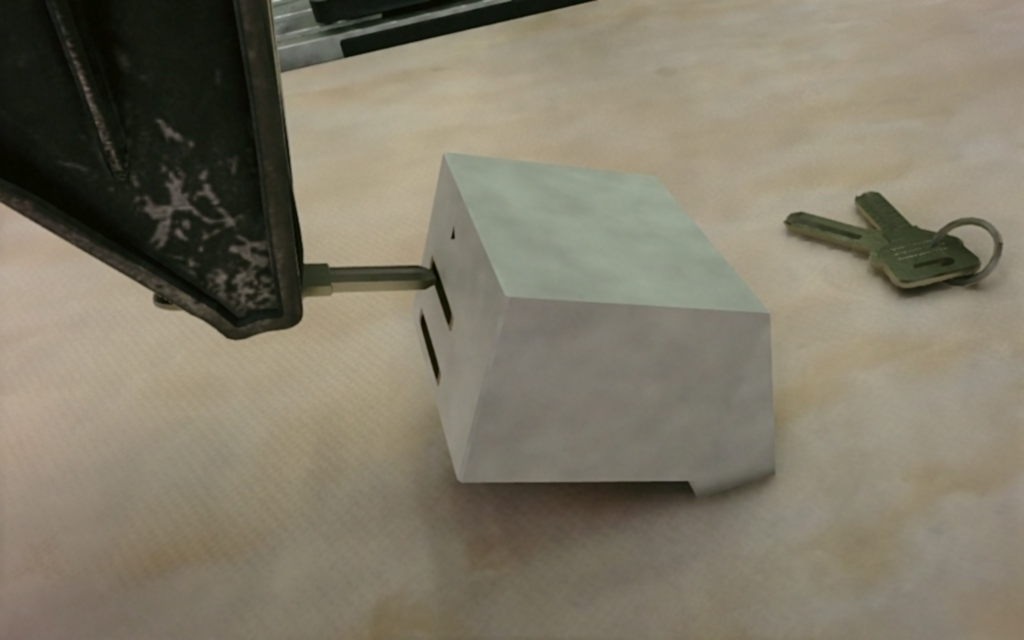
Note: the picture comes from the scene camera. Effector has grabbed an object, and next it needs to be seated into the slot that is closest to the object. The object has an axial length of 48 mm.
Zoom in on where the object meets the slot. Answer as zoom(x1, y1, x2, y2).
zoom(290, 180, 490, 380)
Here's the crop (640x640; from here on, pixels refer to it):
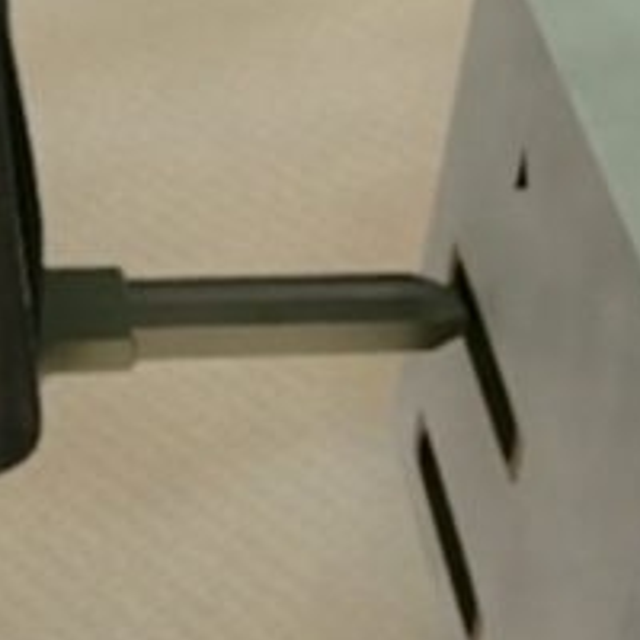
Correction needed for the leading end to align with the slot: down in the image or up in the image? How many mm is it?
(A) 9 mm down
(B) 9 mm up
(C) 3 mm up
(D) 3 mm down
D
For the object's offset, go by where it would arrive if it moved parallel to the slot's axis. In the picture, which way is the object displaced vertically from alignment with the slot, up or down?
Up
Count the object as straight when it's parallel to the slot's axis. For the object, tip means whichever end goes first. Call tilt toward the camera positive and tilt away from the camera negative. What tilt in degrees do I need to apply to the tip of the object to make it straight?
-3.5°
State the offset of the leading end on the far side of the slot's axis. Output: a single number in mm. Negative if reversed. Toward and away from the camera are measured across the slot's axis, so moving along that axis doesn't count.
1
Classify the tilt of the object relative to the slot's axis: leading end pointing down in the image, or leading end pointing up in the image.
up
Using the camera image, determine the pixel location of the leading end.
(461, 309)
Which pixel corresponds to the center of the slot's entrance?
(482, 358)
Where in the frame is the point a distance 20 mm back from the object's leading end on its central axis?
(93, 319)
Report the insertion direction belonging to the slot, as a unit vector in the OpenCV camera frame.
[0.95, 0.05, 0.32]
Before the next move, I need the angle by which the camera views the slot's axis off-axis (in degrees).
75.7 deg
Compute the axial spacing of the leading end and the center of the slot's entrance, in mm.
1 mm
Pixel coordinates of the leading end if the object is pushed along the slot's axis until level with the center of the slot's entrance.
(479, 310)
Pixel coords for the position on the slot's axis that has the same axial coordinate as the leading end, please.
(465, 357)
